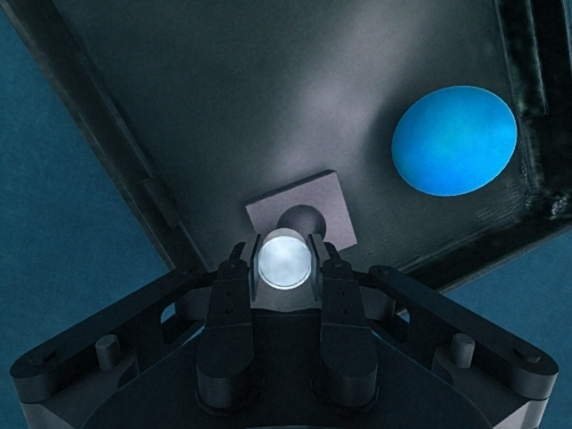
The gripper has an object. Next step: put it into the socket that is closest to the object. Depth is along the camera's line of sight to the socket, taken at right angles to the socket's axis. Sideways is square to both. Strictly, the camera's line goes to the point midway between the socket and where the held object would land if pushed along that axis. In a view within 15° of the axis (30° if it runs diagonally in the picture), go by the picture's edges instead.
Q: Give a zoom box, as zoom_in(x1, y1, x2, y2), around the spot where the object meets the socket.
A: zoom_in(170, 140, 350, 320)
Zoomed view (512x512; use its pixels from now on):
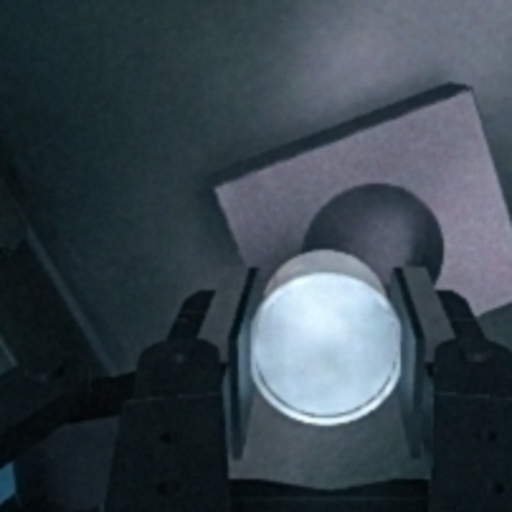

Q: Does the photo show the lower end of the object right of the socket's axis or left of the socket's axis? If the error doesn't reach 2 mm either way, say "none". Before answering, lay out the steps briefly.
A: Leading end at [324, 311], socket at [373, 255]
Gap along the axis ≈ 13.2 mm
Pushed straight in, it lands at [316, 291]
Its miss has a component of 68.2 px left
Scale that way ≈ 4.25 px/mm
Offset = 68.2 / 4.25 = 16.0 mm
So: Left

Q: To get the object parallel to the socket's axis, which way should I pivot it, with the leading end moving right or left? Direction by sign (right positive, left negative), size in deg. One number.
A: -6

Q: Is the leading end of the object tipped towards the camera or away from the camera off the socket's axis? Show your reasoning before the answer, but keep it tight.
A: Leading end at [324, 311]
20 mm back along its center line: [325, 343]
If it were straight, that would be at [340, 347]
The difference has a component of 10.8 px towards the camera
At about 4.79 px/mm, that's 10.8 / 4.79 = 2.3 mm
Its back end leans asin(2.3 / 20) = 7° that way, so its leading end points away from the camera
So: Away

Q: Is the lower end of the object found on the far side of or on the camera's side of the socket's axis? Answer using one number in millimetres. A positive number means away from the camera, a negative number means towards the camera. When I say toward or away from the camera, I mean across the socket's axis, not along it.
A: 0.3

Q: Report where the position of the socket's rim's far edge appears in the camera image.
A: [407, 313]

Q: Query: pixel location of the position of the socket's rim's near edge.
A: [338, 194]

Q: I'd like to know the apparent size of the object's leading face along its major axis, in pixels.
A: 126

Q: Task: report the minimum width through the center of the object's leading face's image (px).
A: 121

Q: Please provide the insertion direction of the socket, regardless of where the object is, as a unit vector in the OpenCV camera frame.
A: [-0.16, -0.22, 0.96]

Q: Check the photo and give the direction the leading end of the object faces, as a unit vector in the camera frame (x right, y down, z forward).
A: [-0.02, -0.18, 0.98]

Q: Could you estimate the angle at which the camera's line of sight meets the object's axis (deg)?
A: 18

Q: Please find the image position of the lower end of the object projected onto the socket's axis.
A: [386, 272]

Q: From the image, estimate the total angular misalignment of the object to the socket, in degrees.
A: 9
